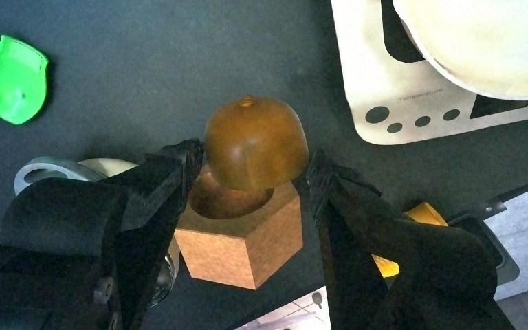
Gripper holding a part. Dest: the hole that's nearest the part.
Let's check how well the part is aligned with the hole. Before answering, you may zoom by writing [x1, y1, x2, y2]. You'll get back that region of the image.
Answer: [110, 10, 430, 330]
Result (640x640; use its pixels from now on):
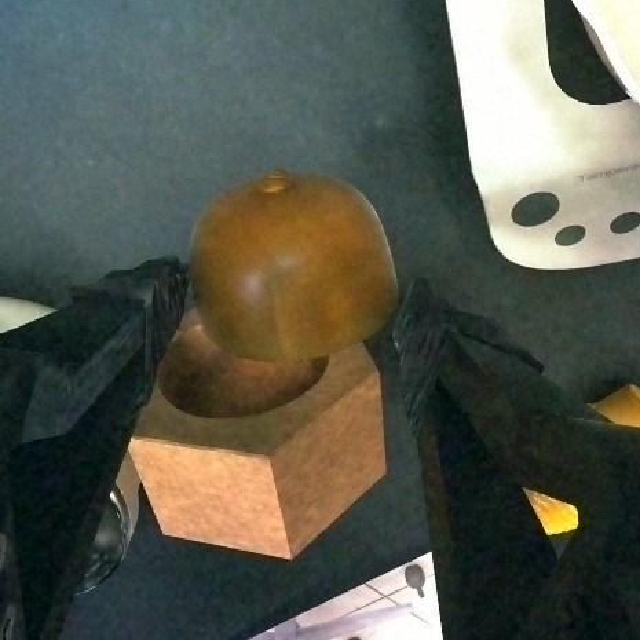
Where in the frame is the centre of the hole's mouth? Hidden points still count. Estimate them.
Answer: (243, 357)
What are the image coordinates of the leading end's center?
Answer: (298, 302)
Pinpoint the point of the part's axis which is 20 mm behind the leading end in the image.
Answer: (285, 224)
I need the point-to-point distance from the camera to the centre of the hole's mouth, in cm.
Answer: 18.0 cm
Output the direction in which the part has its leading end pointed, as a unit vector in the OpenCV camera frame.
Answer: [0.12, 0.81, 0.58]
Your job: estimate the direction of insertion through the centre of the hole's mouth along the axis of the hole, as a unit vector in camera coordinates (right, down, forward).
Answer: [0.12, 0.82, 0.56]
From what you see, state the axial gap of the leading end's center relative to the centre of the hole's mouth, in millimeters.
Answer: 32.7
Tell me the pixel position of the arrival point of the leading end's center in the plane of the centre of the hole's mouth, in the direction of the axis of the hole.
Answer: (314, 406)
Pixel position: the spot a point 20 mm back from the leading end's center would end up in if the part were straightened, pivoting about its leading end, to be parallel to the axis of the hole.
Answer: (286, 224)
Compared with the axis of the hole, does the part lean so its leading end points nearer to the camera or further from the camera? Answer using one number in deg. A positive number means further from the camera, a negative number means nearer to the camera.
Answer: +1
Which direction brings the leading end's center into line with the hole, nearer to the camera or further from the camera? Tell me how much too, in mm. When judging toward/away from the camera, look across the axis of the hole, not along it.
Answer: 25.8 mm further
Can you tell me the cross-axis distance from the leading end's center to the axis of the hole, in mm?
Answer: 30.6
